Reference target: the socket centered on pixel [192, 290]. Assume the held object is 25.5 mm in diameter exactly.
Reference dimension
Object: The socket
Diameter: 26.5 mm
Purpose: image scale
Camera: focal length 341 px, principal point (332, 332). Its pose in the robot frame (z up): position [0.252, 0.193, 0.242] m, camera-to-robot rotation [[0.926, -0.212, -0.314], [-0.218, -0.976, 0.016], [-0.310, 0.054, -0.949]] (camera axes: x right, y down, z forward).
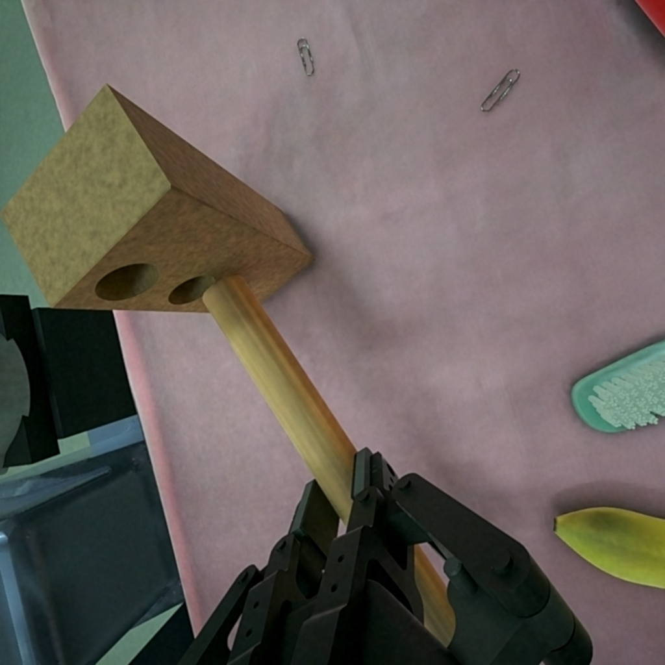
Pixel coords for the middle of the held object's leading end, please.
(222, 288)
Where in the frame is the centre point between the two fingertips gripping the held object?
(347, 486)
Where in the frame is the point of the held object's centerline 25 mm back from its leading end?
(246, 325)
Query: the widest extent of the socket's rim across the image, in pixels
51 px
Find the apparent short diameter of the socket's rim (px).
21 px
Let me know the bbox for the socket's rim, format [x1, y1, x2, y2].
[168, 275, 214, 304]
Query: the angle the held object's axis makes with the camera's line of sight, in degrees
67°
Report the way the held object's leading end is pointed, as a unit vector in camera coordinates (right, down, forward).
[-0.56, -0.82, 0.12]
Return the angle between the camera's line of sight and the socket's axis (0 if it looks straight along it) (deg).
65°
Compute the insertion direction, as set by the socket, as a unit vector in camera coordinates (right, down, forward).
[-0.55, -0.82, 0.13]
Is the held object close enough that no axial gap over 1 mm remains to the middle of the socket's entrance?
no
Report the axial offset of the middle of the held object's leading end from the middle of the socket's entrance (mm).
6.8 mm
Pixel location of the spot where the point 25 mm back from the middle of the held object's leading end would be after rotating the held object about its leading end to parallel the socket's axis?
(246, 325)
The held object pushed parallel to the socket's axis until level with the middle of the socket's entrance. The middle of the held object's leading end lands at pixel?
(216, 278)
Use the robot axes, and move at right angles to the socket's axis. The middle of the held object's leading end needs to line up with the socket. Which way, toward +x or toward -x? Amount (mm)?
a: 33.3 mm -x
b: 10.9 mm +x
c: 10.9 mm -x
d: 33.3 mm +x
c
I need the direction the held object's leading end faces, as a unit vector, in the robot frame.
[-0.38, 0.92, 0.01]
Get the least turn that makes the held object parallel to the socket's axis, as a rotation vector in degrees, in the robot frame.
[-1, 0, 0]
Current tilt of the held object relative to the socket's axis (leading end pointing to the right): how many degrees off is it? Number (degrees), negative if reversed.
-1
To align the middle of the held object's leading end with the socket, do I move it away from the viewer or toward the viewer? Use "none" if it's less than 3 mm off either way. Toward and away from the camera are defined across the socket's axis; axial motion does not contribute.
none
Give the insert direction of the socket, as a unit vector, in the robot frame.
[-0.38, 0.93, 0.00]
